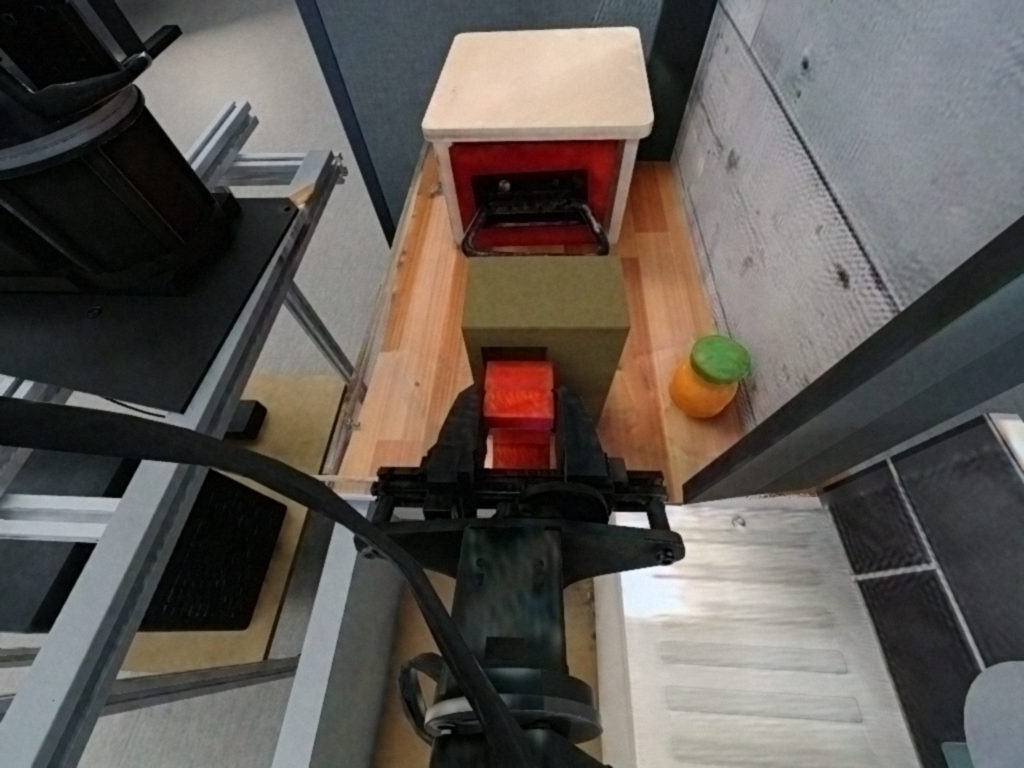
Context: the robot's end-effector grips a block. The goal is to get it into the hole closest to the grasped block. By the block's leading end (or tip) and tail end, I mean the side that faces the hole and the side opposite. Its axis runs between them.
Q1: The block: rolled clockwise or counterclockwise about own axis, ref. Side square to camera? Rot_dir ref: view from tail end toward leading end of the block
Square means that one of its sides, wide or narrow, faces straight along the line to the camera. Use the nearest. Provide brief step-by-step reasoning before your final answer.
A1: Across its leading end, its midline runs from (492, 400) to (550, 400)
Square to the camera, that would run from (492, 399) to (550, 401)
So it's rolled about 2° counterclockwise
=> counterclockwise
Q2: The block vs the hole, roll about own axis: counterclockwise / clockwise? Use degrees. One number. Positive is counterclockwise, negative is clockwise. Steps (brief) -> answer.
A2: Across its leading end, its midline runs from (492, 400) to (550, 400)
Matched to the hole, that would run from (492, 400) to (550, 400)
So it's rolled about 0°
=> 0
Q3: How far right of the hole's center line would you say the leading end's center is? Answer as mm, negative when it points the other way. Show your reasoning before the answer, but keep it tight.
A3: Leading end at (521, 400), hole at (516, 383)
Gap along the axis ≈ 8.2 mm
Pushed straight in, it lands at (521, 386)
Its miss has a component of 5.7 px right
Scale that way ≈ 1.99 px/mm
Offset = 5.7 / 1.99 = 2.9 mm
=> 2.9
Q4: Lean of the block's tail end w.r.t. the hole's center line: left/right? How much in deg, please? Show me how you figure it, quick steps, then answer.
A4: Leading end at (521, 400)
30 mm back along its center line: (519, 454)
If it were straight, that would be at (520, 458)
The difference has a component of 0.7 px left
At about 2.21 px/mm, that's 0.7 / 2.21 = 0.3 mm
Its tail end leans asin(0.3 / 30) = 1° that way, so its leading end points right
=> left, 1°
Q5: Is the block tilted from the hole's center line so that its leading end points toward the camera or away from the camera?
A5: away
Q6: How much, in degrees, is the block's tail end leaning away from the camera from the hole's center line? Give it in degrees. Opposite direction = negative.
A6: -7
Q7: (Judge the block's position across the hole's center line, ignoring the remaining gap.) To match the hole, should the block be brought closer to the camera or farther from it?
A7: Closer
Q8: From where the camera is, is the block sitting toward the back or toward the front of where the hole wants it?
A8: back
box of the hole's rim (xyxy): [480, 346, 548, 411]
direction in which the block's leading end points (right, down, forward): [0.04, -0.79, 0.62]
